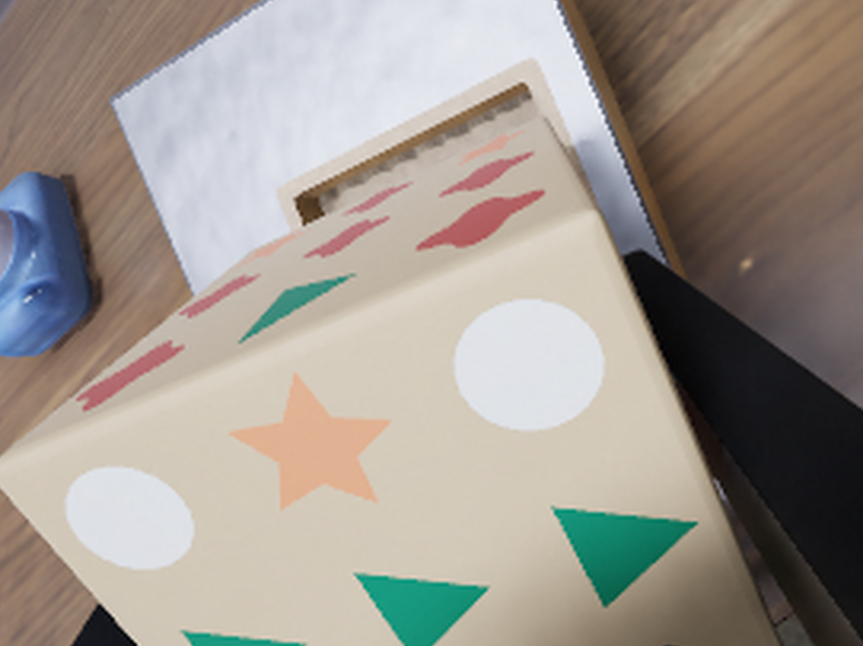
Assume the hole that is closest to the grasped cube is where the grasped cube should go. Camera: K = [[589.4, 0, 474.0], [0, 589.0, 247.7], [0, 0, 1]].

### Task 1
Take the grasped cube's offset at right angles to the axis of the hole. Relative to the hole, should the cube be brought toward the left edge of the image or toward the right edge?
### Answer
It should be brought toward the left edge.
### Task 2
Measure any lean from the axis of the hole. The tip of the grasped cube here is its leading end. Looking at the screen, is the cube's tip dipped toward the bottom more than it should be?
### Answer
No
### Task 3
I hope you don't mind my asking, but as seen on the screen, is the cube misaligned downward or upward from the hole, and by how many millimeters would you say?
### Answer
Downward, 6.6 mm
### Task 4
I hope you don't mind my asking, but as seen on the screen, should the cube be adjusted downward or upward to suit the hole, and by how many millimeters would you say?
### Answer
Upward, 6.6 mm
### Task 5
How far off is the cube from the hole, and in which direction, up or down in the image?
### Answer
6.6 mm down
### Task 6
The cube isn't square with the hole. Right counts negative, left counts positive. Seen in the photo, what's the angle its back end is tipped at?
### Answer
-13°
